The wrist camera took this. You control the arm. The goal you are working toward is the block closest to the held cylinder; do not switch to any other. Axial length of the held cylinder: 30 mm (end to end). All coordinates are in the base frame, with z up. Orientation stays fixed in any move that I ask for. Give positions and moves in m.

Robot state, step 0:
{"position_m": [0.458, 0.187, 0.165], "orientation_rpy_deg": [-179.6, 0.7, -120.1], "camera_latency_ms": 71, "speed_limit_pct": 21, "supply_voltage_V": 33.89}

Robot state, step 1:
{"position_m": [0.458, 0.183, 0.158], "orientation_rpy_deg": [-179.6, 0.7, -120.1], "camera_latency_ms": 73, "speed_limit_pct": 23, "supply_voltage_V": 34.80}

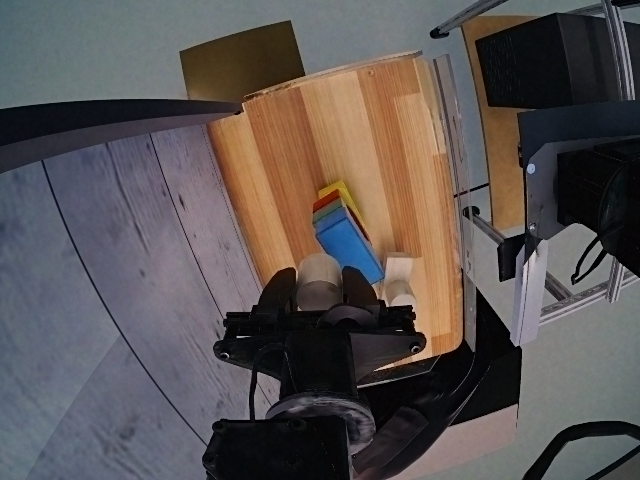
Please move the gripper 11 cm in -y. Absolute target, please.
[0.458, 0.073, 0.158]
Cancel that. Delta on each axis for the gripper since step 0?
[0.000, -0.004, -0.007]
